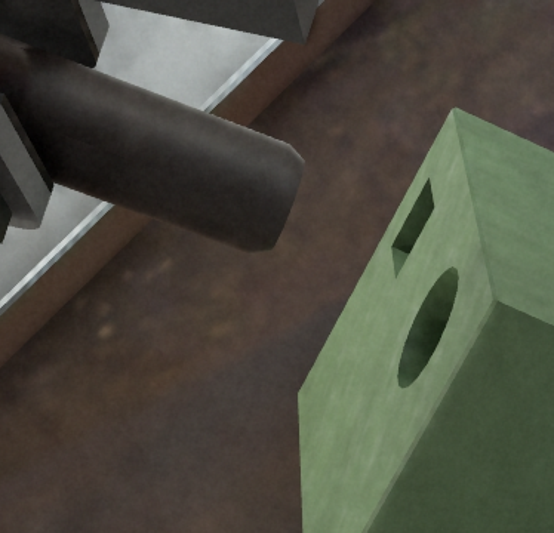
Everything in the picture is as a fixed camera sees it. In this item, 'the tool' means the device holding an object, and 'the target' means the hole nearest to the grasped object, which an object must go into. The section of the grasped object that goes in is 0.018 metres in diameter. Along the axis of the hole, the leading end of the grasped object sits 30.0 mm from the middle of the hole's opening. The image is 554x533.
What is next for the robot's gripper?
Swing the object's rear end 4° up in the image and 4° closer to the camera, pivoting on its leading end. Move the object 8.5 mm down in the image and 7.9 mm farther from the camera. Then guide it straight in.
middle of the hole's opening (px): [427, 327]
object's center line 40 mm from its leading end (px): [40, 113]
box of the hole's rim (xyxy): [397, 266, 458, 388]
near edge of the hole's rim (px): [442, 335]
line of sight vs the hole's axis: 76°
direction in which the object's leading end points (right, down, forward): [0.93, 0.35, 0.10]
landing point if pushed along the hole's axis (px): [461, 283]
